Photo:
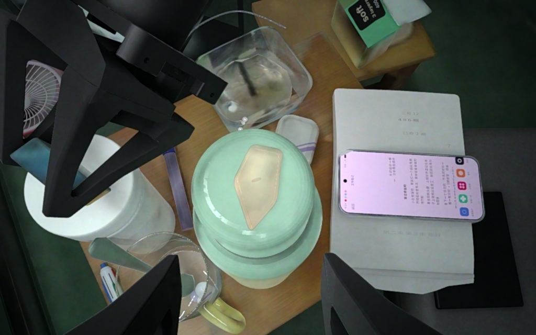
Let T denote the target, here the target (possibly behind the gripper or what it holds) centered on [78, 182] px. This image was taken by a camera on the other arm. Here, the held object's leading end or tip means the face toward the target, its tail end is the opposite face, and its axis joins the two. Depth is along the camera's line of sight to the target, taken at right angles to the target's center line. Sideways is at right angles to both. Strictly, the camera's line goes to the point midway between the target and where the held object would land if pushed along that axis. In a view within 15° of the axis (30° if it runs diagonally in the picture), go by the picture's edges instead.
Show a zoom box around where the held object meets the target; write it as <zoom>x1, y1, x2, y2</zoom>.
<zoom>0, 90, 240, 330</zoom>
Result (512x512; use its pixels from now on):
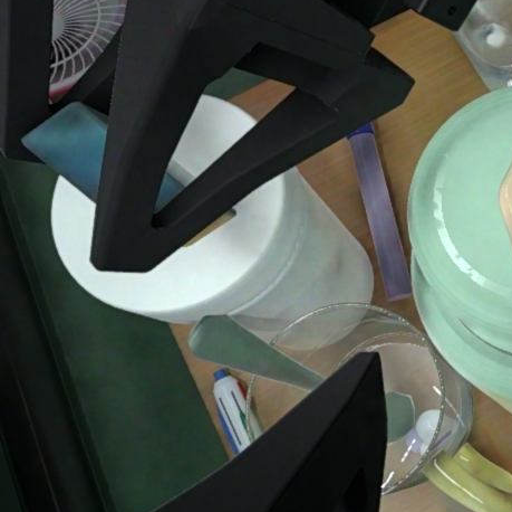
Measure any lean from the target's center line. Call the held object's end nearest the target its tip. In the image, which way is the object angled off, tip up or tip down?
Tip up
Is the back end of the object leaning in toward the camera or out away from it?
away
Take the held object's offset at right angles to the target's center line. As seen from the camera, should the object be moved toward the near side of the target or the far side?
far
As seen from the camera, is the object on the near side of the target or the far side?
near
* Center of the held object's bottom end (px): x=161, y=190
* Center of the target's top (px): x=167, y=197
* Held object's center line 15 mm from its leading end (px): x=127, y=176
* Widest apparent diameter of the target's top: 242 px
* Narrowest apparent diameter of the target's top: 210 px
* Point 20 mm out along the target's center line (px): x=139, y=180
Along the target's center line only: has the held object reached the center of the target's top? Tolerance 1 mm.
No
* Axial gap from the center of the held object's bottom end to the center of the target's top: 33.3 mm
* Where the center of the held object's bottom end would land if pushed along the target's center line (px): x=207, y=218
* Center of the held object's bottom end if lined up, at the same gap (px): x=117, y=167
